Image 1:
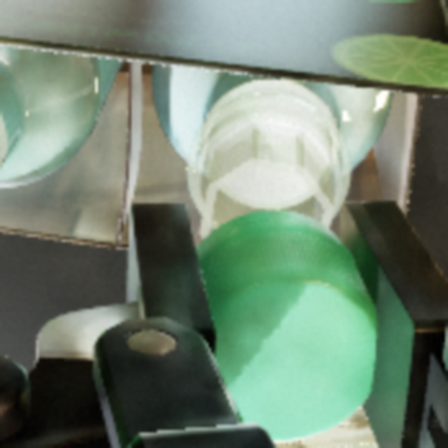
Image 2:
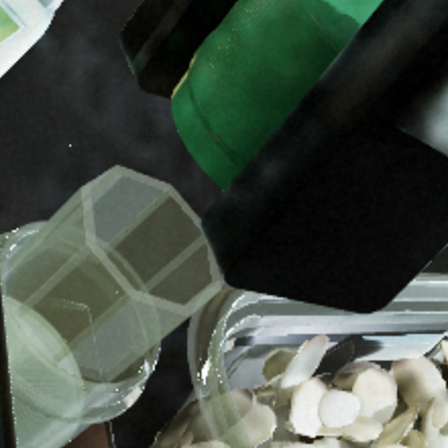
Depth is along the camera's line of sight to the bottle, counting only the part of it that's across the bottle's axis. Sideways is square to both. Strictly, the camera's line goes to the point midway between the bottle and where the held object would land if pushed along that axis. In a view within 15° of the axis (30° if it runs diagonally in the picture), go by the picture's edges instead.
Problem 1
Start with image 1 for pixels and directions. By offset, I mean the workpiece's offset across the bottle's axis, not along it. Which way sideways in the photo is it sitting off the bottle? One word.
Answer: right
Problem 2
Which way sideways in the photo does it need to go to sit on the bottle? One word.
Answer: left
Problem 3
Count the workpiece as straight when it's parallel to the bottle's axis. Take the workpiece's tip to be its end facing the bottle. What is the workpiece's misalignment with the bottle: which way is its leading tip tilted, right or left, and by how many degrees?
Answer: Left, 9 degrees
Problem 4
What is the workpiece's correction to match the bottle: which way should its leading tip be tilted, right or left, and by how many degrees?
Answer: Right, 9 degrees
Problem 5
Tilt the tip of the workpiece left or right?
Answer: Right
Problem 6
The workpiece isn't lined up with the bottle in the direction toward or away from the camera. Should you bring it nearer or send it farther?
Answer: Nearer
